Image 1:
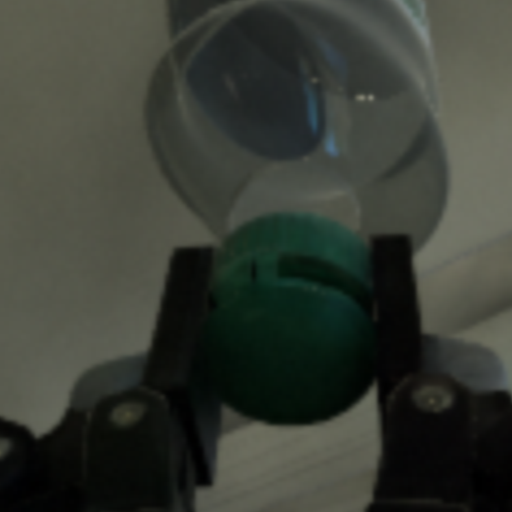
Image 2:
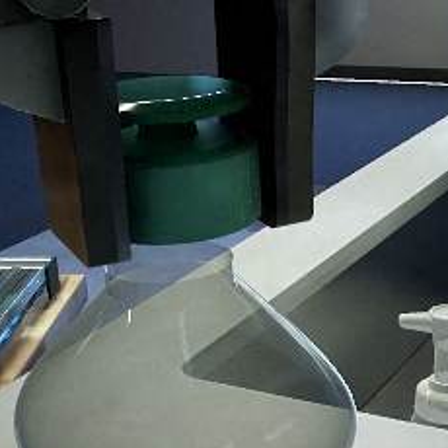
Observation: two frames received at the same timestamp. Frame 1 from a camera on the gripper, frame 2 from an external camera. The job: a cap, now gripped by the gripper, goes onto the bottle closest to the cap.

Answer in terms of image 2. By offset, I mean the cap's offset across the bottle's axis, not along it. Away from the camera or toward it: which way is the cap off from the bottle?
toward

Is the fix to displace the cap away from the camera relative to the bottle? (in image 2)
Yes

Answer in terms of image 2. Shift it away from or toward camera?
Away

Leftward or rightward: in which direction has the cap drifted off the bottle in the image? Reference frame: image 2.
Rightward

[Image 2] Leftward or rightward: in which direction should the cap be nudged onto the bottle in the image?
Leftward

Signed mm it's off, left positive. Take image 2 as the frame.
-2 mm
